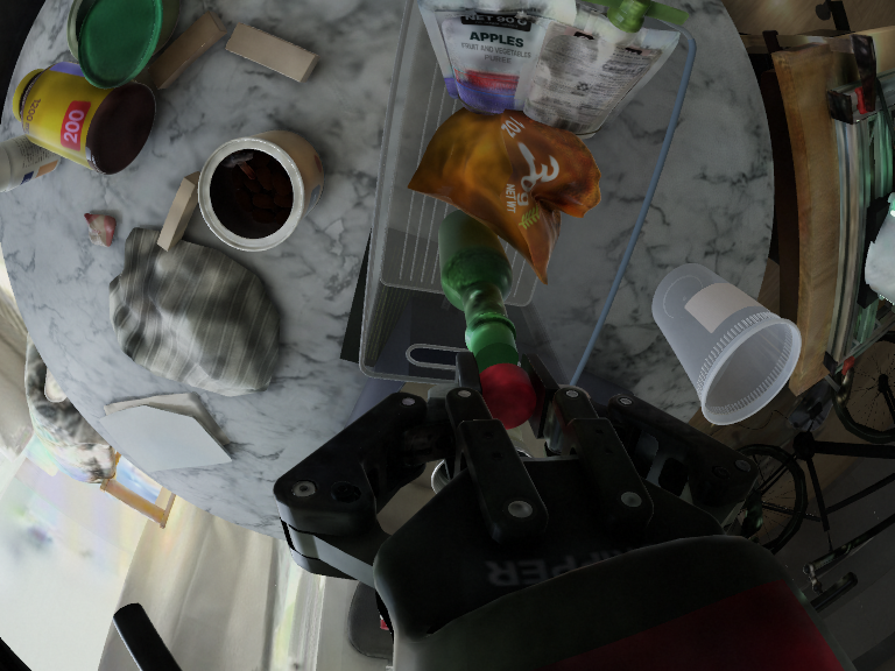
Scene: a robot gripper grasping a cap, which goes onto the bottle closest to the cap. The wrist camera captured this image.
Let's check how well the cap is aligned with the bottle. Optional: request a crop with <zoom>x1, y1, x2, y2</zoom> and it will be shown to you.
<zoom>400, 280, 560, 440</zoom>
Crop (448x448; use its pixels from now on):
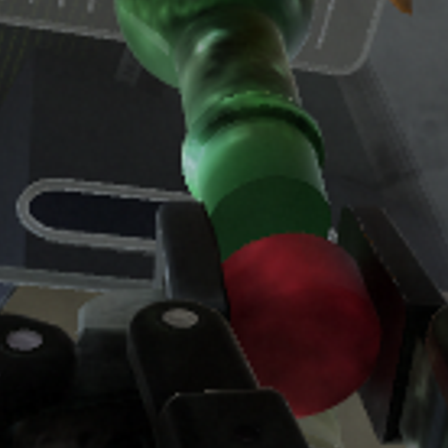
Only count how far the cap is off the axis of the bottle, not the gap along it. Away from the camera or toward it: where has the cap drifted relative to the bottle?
Toward it
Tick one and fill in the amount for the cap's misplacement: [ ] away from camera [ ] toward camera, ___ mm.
Toward camera, 4.7 mm
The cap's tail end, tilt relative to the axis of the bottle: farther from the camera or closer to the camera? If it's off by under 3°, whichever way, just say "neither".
closer
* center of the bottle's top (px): (269, 227)
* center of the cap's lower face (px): (283, 300)
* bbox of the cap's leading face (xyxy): [202, 232, 362, 364]
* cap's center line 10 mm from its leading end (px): (295, 341)
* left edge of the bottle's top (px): (207, 242)
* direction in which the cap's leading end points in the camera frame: [-0.06, -0.46, 0.88]
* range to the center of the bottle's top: 18.1 cm
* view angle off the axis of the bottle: 39°
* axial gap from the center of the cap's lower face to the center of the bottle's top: 0.0230 m
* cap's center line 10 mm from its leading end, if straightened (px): (293, 348)
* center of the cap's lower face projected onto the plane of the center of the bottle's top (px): (262, 206)
